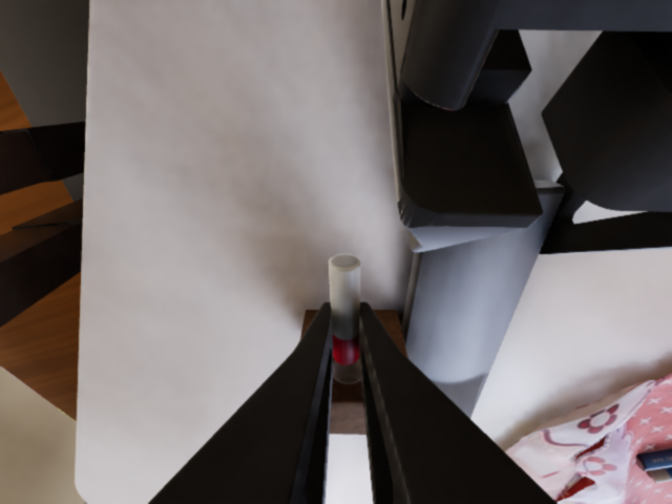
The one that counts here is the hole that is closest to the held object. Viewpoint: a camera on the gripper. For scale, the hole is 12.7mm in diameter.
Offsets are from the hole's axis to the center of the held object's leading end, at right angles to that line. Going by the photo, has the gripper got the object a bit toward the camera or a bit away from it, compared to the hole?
A bit away from the camera, 1.5 mm.
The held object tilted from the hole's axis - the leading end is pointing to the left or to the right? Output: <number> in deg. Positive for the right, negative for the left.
0
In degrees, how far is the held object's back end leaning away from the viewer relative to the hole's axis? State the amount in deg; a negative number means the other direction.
0
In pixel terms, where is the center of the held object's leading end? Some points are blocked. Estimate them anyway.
x=346, y=357
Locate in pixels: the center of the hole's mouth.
x=348, y=368
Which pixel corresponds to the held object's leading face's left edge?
x=333, y=357
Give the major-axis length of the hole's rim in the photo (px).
32 px
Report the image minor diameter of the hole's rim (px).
27 px
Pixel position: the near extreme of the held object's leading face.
x=346, y=368
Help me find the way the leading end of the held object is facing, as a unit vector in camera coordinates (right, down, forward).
[0.03, 0.87, 0.49]
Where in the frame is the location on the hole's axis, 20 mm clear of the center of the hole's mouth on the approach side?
x=347, y=331
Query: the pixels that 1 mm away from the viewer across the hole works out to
2.1
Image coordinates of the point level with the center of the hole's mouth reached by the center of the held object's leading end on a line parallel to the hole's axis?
x=346, y=365
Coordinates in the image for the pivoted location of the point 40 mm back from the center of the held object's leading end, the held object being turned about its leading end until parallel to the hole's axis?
x=345, y=271
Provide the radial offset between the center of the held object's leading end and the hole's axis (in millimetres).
1.7 mm
